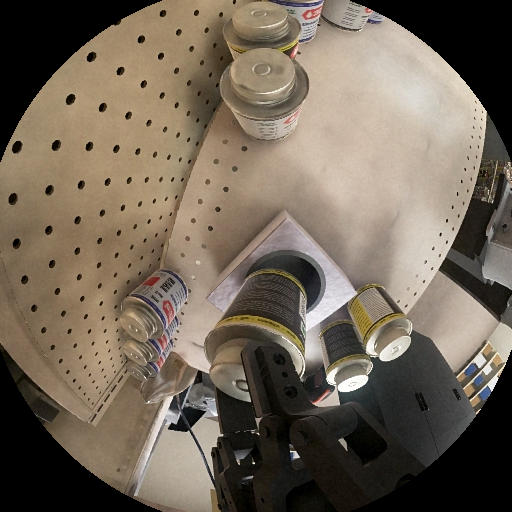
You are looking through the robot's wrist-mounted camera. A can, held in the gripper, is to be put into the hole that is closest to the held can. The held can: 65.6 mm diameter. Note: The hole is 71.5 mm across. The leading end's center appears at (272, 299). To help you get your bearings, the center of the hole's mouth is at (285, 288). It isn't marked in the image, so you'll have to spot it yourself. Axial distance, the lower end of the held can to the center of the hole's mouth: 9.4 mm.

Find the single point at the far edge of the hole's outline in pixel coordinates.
(285, 316)
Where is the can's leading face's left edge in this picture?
(239, 297)
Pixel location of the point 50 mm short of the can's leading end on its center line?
(261, 333)
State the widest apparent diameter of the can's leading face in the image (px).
67 px
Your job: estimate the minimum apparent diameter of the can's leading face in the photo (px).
57 px
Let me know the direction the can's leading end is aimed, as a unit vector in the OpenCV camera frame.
[0.23, -0.31, 0.92]
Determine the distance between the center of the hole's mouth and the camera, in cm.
18.7 cm
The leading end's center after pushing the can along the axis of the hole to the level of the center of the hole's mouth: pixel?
(272, 294)
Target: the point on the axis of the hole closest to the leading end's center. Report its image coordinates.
(285, 294)
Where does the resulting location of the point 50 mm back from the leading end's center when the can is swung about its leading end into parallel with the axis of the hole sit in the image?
(270, 337)
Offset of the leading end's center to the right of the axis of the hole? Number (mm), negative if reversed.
-13
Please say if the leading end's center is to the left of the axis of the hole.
Yes
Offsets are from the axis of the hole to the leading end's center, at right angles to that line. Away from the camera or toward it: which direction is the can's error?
Away from the camera.
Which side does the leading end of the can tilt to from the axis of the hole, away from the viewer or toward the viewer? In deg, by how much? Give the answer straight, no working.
Away, 4 degrees
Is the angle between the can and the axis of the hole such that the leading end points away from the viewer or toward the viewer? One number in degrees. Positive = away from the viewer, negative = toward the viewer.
4
